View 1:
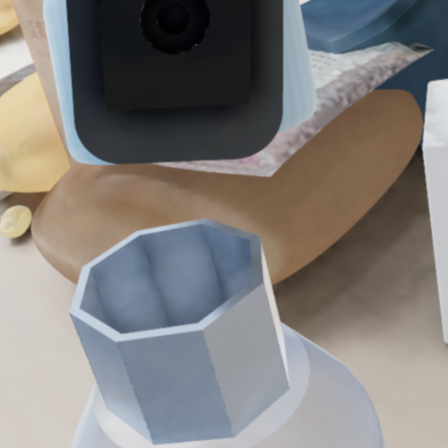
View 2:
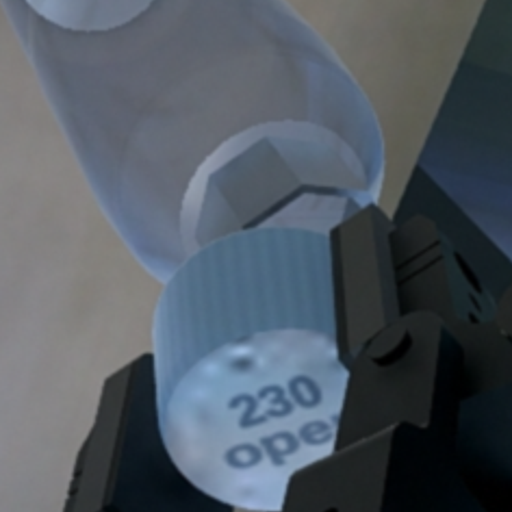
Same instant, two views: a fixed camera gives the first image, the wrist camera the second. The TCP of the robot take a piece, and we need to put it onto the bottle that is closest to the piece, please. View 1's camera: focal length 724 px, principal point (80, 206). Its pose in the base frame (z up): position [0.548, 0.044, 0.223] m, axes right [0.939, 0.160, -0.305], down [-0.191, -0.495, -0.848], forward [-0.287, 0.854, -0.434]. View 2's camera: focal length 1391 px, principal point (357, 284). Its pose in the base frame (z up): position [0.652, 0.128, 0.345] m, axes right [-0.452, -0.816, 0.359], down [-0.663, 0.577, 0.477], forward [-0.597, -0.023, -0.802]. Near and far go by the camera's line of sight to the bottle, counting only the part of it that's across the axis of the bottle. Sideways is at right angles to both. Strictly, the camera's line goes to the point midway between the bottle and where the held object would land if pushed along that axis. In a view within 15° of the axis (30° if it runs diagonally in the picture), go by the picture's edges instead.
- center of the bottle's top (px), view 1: (165, 274)
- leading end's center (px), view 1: (190, 133)
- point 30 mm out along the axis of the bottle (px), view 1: (102, 74)
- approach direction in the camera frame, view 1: [0.30, 0.85, 0.43]
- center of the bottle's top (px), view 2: (314, 265)
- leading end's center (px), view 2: (272, 322)
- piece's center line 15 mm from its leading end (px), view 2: (281, 389)
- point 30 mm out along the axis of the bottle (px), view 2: (387, 366)
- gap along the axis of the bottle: 15.8 mm
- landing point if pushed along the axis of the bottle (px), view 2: (240, 270)
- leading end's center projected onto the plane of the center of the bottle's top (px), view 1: (216, 228)
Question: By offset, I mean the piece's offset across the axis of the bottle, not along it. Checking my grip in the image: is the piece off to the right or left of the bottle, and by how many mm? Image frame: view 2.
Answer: Left, 9.9 mm
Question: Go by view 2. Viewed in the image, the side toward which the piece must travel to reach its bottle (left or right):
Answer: Right
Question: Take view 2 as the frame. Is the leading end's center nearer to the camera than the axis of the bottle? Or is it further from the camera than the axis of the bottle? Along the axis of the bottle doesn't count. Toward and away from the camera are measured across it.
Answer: nearer
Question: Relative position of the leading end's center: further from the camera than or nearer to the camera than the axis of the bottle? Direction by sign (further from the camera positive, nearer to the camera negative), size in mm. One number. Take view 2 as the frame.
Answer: -6.8
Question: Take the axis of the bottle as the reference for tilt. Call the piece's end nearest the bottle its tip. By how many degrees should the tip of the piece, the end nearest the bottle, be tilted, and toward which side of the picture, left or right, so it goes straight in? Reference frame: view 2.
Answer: 15° to the left
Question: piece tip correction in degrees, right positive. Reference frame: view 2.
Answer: -15
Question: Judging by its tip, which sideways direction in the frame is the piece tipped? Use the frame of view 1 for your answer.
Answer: Left
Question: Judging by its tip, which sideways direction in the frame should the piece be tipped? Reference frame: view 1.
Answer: Right
